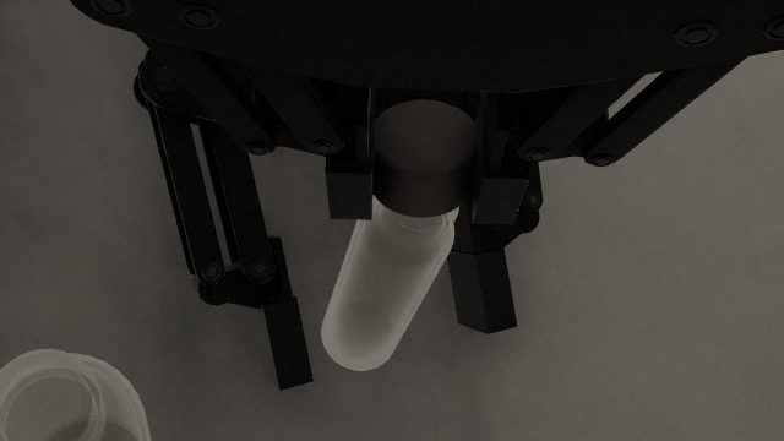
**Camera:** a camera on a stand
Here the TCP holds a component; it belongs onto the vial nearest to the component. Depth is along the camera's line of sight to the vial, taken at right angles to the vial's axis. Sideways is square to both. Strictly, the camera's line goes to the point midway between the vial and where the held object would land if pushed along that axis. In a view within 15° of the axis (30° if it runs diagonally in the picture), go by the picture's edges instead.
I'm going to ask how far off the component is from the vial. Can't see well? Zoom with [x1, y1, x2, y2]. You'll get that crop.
[360, 110, 510, 260]
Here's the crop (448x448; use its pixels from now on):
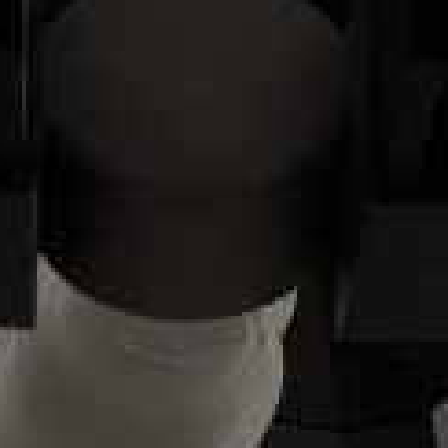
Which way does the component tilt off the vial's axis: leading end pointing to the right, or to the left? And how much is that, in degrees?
14° right
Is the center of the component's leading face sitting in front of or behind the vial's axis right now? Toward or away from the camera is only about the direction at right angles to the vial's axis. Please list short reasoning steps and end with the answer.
Leading end at (183, 209), vial at (183, 255)
Gap along the axis ≈ 3.6 mm
Pushed straight on, it lands at (171, 236)
Its miss has a component of 12.1 px away from the viewer
Scale that way ≈ 13.04 px/mm
Offset = 12.1 / 13.04 = 0.9 mm
=> Behind
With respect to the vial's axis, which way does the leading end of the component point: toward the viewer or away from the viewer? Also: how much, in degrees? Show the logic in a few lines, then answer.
Leading end at (183, 209)
10 mm back along its center line: (190, 97)
If it were straight, that would be at (218, 129)
The difference has a component of 21.4 px away from the viewer
At about 13.5 px/mm, that's 21.4 / 13.5 = 1.6 mm
Its top leans asin(1.6 / 10) = 9° that way, so its leading end points toward the viewer
=> 9° toward
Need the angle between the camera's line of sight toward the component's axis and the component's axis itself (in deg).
44
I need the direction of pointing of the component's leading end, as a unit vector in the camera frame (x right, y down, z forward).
[-0.02, 0.66, 0.75]
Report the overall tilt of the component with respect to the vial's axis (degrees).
17
